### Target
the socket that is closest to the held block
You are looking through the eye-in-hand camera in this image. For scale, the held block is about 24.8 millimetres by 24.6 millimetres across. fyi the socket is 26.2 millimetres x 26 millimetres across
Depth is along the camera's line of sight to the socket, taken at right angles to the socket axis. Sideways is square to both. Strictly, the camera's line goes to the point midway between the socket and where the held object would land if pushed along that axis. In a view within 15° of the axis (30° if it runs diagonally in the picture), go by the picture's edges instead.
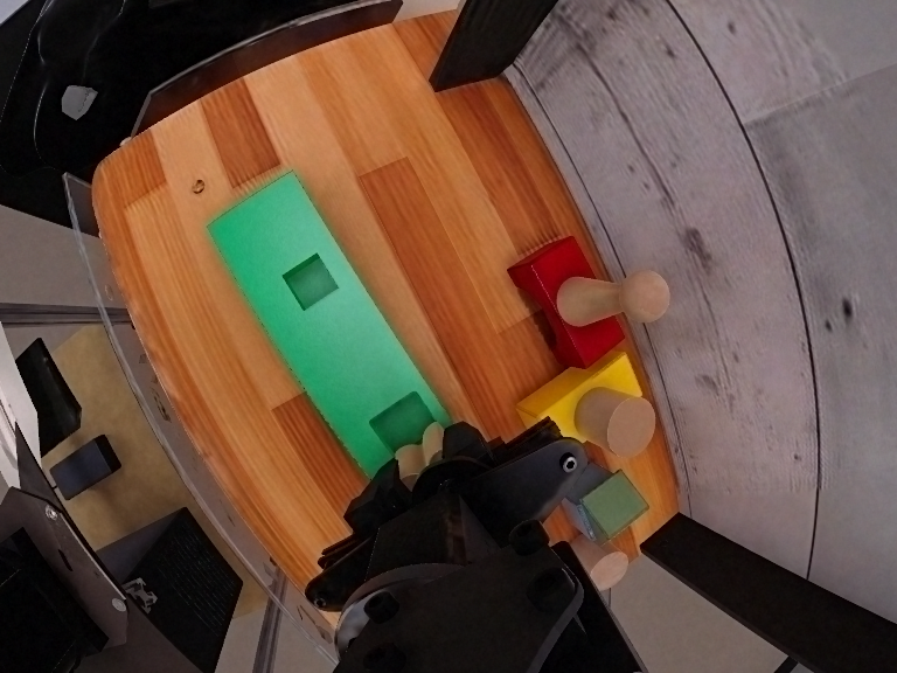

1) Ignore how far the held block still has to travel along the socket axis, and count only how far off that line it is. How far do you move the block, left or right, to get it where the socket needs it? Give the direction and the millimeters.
4 mm left
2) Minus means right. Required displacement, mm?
4 mm
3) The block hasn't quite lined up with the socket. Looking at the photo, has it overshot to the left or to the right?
It has overshot to the right.
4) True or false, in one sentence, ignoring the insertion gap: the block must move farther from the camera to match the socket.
False, it must not move farther from the camera.
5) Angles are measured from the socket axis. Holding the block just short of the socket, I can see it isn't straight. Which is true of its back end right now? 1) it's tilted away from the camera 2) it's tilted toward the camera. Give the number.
1
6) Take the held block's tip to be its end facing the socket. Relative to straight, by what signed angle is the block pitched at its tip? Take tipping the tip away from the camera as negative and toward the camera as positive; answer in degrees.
+7°
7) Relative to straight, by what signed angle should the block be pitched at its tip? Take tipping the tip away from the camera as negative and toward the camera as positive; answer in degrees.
-7°
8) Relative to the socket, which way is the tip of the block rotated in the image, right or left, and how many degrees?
Right, 10 degrees
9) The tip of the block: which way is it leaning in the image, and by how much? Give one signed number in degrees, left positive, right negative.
-10°
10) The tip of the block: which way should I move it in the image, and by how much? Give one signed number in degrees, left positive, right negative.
10°
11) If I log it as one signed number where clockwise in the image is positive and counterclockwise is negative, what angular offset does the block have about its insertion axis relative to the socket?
-8°
